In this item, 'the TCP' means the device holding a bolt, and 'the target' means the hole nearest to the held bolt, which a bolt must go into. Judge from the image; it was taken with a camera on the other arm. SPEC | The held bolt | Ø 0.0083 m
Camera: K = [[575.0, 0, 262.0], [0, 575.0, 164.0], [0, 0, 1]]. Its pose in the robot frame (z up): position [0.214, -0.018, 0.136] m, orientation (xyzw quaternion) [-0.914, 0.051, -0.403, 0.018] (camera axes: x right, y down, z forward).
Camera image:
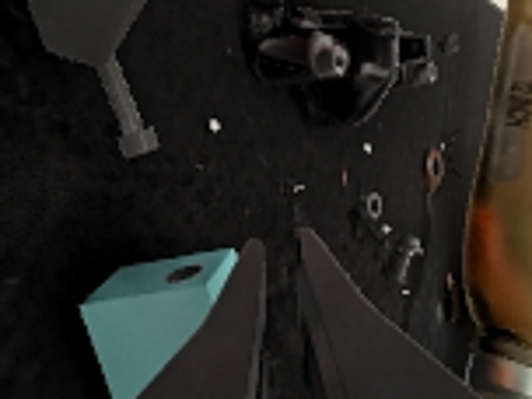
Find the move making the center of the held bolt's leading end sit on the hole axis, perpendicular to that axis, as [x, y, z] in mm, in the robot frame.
[0.4, 0.1, 0.0]

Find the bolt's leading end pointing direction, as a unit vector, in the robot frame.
[0.27, -0.96, 0.08]

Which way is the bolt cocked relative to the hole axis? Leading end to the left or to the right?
Right

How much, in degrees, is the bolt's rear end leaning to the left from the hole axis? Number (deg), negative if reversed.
4

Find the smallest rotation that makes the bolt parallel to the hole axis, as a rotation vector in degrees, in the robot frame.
[4, 1, -2]

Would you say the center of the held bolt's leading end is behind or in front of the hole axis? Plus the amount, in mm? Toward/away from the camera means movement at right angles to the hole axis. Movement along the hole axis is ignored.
Hard to tell from this view: probably between 4.0 mm in front and 7.0 mm behind. I'd look again from closer, or from another side.
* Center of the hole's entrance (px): [183, 273]
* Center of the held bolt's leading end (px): [143, 153]
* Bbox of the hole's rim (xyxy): [165, 265, 201, 282]
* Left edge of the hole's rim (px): [165, 280]
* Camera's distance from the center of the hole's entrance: 14.2 cm
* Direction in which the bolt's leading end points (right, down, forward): [0.34, 0.93, 0.15]
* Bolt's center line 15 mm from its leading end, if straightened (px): [122, 90]
